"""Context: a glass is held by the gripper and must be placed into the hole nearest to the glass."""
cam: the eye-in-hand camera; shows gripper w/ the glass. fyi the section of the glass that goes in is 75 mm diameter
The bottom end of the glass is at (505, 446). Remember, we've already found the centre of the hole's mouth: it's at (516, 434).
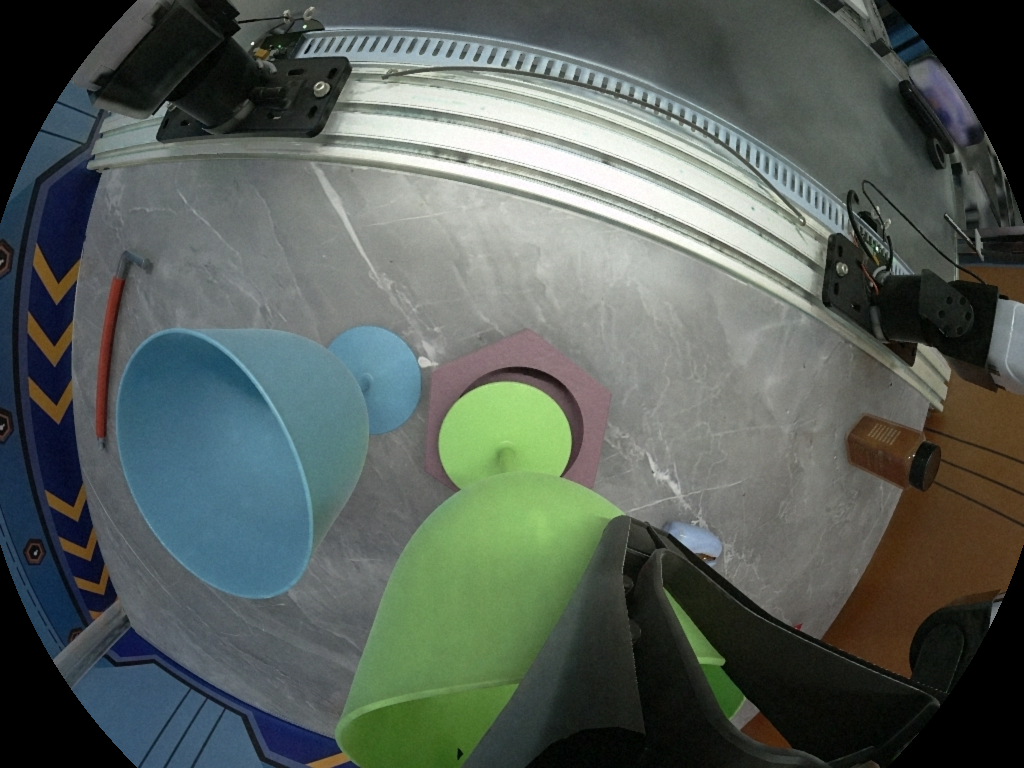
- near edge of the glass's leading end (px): (496, 381)
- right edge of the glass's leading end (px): (570, 436)
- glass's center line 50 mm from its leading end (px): (511, 491)
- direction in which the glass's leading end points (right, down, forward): [-0.07, -0.24, 0.97]
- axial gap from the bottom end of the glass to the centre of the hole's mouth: 5.9 mm
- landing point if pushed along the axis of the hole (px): (505, 442)
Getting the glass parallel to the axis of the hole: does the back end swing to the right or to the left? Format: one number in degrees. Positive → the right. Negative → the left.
-1
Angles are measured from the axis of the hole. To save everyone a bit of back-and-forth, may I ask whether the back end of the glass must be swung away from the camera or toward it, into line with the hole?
Toward
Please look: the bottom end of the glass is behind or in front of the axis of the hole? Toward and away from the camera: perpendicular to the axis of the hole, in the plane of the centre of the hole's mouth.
behind
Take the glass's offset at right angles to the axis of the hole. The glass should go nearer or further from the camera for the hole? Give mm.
Nearer, 4.1 mm.
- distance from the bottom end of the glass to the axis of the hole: 8.4 mm
